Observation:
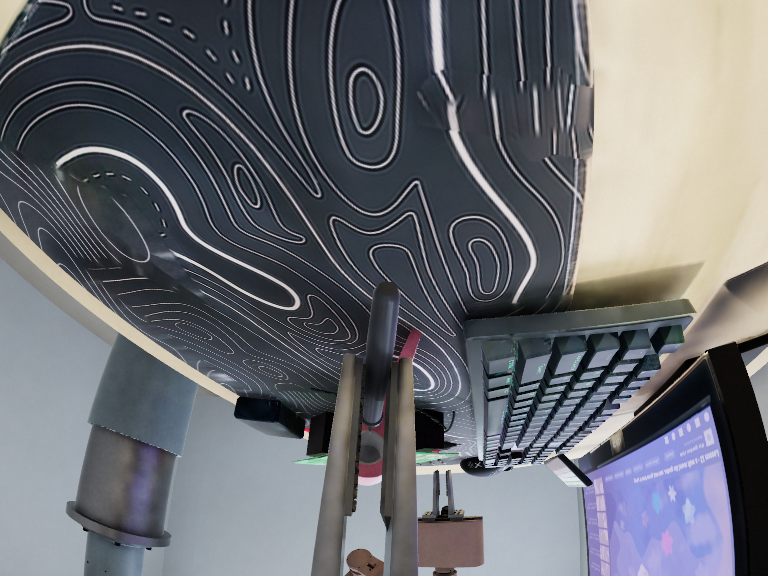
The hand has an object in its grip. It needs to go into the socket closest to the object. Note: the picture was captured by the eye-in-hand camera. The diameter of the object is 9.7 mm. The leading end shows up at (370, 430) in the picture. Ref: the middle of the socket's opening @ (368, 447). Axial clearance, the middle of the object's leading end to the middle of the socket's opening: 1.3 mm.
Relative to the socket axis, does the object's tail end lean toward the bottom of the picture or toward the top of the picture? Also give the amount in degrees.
7 deg up
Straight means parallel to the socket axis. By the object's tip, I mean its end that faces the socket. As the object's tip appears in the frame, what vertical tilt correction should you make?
Tip tilted up
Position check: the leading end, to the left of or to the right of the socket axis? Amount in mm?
1 mm right
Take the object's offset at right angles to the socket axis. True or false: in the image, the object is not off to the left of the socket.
True
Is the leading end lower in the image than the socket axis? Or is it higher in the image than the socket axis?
Higher
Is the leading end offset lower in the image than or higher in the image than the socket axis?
Higher
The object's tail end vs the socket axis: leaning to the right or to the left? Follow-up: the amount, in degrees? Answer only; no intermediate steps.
1 deg right
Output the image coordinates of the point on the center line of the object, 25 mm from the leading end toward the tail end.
(372, 411)
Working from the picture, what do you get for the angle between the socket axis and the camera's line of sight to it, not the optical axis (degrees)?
10
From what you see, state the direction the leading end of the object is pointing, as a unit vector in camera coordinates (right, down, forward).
[-0.07, 0.68, 0.73]
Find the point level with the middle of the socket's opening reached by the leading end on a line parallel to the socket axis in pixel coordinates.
(369, 431)
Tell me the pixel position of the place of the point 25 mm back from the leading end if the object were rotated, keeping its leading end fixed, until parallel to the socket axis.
(371, 417)
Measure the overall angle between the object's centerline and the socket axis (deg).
7
